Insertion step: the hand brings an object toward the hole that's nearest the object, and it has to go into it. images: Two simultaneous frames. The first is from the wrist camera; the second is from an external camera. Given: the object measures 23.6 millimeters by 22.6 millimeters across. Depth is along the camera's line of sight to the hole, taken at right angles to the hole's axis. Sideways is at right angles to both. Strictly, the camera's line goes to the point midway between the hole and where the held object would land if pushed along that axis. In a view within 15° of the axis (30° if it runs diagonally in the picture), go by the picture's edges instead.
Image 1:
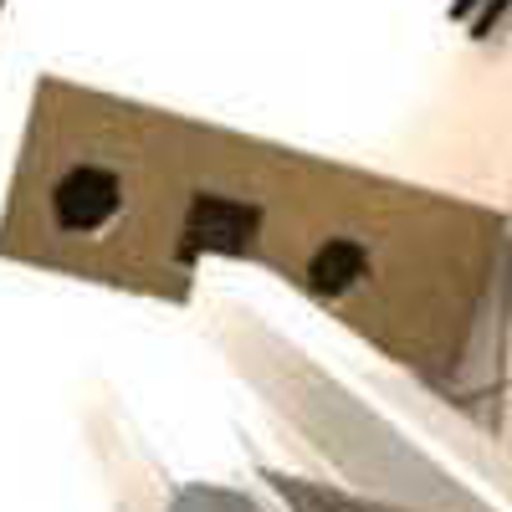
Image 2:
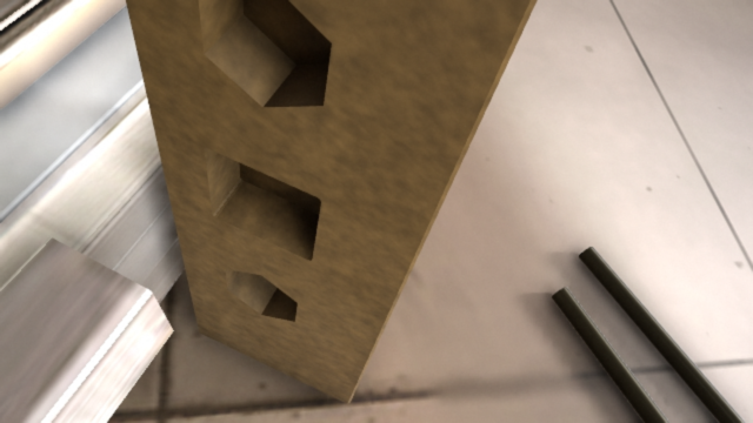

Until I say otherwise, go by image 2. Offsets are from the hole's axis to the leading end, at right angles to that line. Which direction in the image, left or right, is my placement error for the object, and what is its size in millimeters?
Left, 15.1 mm
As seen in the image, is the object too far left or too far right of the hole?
Too far left
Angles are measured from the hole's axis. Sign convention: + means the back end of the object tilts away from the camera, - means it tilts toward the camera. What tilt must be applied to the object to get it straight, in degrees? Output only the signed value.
-5
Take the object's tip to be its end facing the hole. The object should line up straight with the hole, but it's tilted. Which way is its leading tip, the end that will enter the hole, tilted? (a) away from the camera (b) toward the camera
b
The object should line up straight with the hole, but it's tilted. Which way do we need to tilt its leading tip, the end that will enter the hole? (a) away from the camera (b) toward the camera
a
